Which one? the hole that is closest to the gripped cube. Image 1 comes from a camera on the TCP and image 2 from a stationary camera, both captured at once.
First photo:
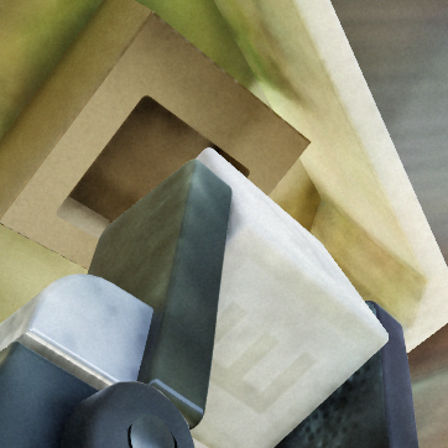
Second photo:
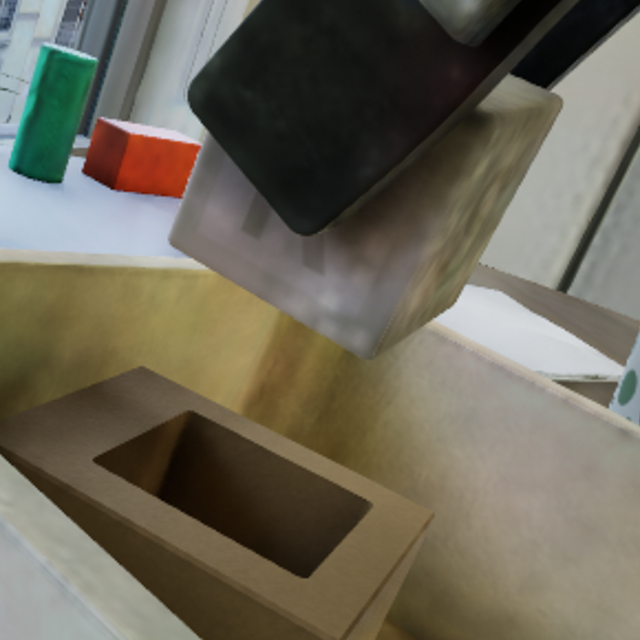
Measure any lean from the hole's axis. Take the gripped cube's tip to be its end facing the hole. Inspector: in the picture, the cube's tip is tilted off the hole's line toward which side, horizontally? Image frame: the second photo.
Left

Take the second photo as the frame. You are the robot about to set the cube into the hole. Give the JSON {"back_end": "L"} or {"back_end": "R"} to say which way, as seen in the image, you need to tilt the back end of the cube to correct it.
{"back_end": "L"}

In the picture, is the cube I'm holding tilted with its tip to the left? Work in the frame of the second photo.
Yes

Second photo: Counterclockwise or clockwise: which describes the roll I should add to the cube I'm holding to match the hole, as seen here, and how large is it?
Counterclockwise, 4°.

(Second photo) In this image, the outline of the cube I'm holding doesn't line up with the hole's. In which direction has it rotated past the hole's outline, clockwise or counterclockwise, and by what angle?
Clockwise, 4°.

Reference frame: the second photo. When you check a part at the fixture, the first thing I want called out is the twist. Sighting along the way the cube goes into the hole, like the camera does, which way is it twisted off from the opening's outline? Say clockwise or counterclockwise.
clockwise

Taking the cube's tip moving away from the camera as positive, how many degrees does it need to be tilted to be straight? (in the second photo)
-9°

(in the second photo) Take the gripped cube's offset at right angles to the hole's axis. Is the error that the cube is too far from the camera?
Yes

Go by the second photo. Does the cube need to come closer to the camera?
Yes.

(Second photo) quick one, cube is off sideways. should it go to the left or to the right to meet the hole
to the right

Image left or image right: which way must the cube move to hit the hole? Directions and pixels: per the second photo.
Image right
